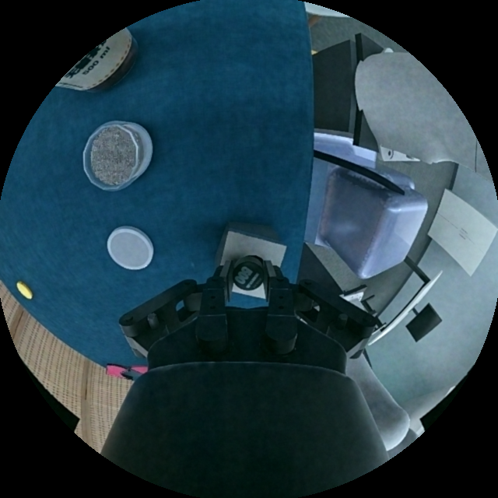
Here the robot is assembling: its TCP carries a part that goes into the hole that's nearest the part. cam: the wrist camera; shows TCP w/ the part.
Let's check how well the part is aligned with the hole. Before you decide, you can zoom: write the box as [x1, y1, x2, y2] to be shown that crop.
[190, 210, 290, 310]
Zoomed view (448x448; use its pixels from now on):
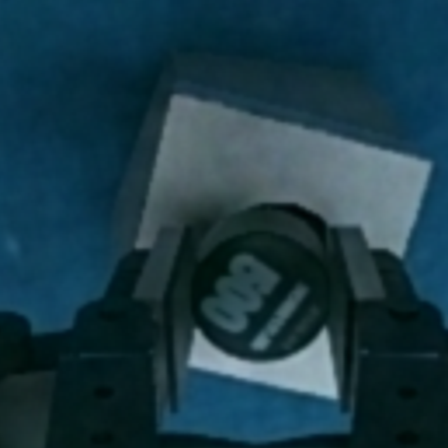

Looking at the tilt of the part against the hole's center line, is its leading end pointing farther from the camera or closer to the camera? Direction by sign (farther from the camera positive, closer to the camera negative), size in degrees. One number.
-4

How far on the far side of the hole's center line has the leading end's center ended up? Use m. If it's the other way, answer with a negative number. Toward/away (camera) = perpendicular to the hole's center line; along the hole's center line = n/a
-0.0006
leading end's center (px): (261, 270)
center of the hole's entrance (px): (276, 267)
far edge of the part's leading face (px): (268, 329)
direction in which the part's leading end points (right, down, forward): [0.00, -0.28, 0.96]
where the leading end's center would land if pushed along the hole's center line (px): (261, 266)
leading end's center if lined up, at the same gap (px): (277, 271)
